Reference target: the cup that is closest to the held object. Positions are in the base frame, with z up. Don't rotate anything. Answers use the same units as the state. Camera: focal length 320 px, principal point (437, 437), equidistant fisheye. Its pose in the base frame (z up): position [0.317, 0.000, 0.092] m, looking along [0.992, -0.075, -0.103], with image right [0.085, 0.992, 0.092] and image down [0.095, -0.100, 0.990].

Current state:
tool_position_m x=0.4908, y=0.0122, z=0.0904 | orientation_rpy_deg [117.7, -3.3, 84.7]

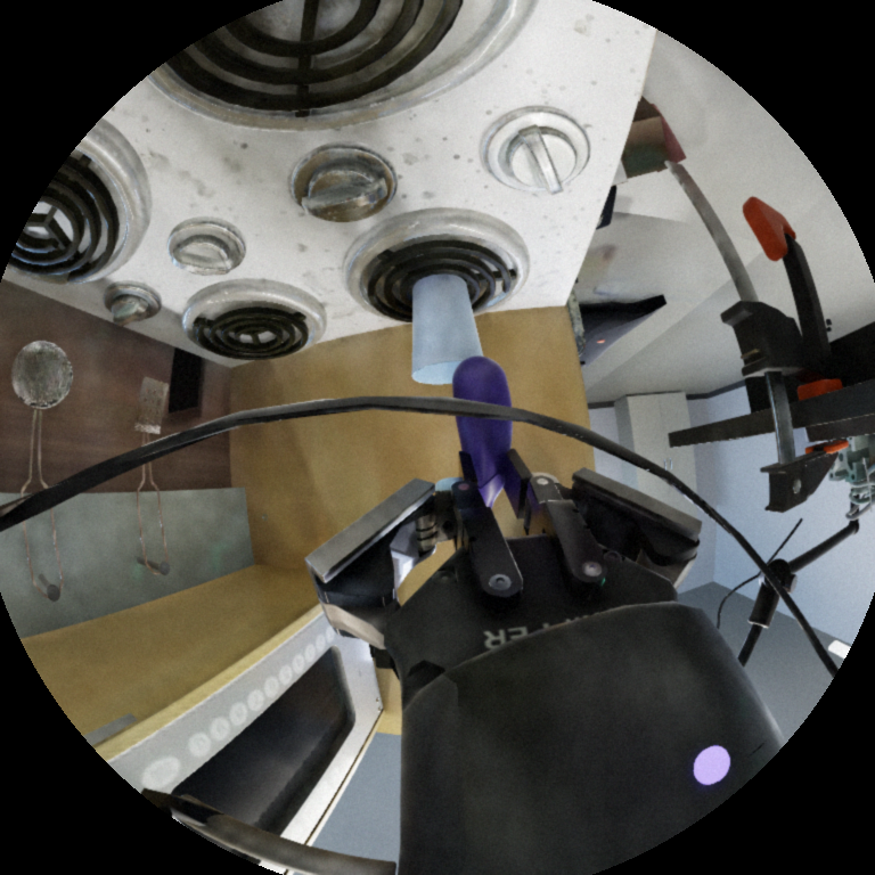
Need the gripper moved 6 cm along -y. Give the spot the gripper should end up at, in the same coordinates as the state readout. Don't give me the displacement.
x=0.4908, y=-0.0478, z=0.0904
